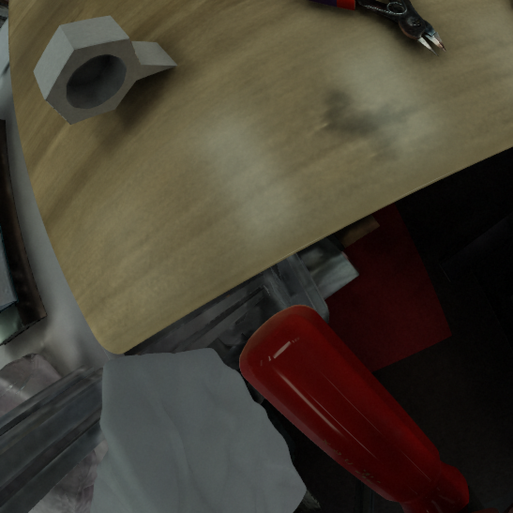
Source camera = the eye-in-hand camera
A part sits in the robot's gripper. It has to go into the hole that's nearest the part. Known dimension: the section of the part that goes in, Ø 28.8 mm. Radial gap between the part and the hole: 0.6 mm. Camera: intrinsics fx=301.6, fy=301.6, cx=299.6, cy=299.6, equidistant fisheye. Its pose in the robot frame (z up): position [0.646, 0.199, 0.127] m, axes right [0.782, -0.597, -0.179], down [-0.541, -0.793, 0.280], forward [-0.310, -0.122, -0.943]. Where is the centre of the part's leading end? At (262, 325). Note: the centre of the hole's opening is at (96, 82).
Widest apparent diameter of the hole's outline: 69 px
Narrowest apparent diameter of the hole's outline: 43 px
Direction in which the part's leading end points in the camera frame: [-0.67, -0.74, -0.12]
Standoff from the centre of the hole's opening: 127.3 mm
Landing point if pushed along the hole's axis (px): (82, 65)

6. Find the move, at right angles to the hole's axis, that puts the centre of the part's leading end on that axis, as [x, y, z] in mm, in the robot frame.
[-5.0, 0.0, -13.2]

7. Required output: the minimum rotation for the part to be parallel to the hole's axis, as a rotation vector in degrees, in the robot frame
[-2, 0, -5]

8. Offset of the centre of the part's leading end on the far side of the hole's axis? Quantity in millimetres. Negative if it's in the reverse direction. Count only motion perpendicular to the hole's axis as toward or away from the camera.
-14.0

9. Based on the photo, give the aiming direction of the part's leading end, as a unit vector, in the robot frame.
[-0.09, 1.00, 0.03]

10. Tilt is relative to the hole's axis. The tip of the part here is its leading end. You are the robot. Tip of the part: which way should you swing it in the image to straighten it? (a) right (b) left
a

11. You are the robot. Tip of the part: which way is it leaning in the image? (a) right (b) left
b

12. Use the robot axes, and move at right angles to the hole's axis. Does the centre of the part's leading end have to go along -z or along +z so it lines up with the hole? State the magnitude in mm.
13.2 mm -z
